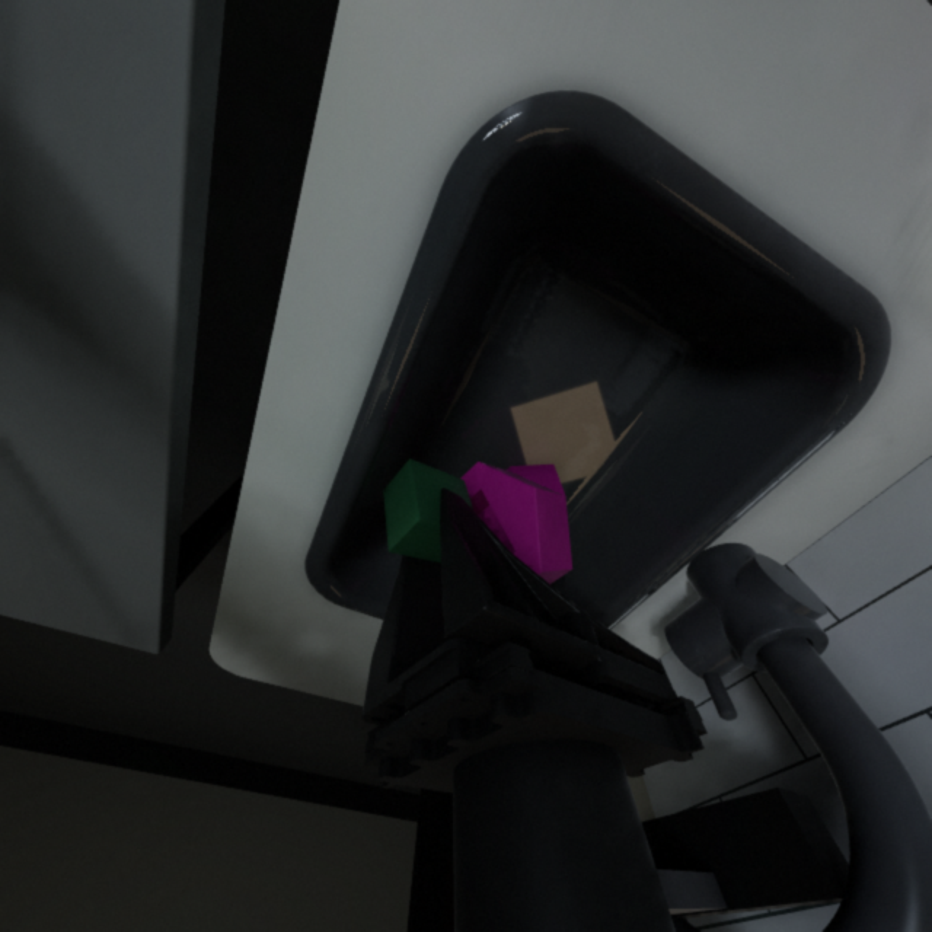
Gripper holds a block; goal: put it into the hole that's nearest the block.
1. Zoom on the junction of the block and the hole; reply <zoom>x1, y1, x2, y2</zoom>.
<zoom>370, 440, 540, 610</zoom>
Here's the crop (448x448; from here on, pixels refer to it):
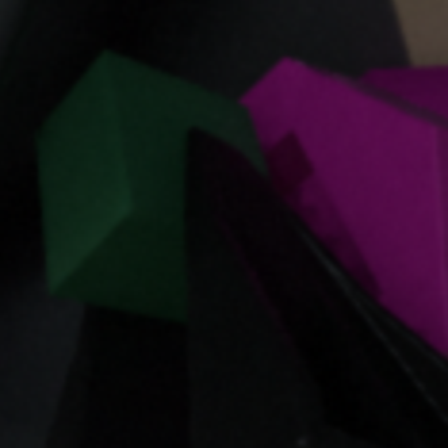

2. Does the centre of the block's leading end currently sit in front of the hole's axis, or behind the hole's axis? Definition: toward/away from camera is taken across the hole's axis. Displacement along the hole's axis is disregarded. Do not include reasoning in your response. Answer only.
Behind

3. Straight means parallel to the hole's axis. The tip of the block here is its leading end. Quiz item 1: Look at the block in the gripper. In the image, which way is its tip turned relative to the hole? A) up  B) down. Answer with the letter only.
B

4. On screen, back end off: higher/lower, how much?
Higher, 10°

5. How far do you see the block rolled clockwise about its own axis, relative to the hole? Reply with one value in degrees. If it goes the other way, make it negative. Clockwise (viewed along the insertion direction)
1

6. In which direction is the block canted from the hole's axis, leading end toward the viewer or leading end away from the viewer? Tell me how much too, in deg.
Toward, 13 deg

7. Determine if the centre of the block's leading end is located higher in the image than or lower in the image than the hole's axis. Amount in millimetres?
Higher, 5 mm

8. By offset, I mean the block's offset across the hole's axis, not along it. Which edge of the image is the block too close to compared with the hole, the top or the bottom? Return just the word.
top
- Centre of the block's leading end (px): (230, 213)
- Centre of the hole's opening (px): (289, 245)
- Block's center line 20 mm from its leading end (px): (150, 189)
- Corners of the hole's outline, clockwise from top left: (208, 204), (292, 129), (383, 294), (286, 368)
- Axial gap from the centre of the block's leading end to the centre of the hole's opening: 7 mm
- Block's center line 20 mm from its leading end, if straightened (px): (161, 207)
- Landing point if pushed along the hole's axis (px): (251, 215)
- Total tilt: 16 deg
